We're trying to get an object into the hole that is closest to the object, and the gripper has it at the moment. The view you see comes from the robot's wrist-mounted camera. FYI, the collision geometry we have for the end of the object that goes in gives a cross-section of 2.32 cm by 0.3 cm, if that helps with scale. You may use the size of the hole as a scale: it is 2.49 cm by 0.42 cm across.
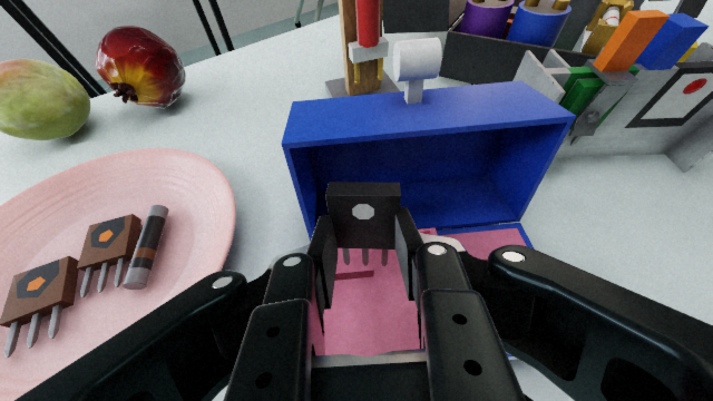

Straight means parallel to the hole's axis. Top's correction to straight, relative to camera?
11° toward the camera.
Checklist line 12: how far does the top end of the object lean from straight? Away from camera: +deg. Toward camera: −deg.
11°
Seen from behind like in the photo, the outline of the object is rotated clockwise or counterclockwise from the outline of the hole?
clockwise
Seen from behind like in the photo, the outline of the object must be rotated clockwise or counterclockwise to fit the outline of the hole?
counterclockwise
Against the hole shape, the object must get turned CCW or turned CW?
CCW
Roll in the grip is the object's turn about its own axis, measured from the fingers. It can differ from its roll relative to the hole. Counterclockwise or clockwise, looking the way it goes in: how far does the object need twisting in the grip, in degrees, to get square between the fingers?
counterclockwise, 6 degrees
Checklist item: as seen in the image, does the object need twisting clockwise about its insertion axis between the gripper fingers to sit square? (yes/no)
No
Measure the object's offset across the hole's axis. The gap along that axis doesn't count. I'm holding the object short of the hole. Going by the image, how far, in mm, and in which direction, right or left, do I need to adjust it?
7.7 mm, left
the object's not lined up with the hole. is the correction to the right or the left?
to the left
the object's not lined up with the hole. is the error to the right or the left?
to the right
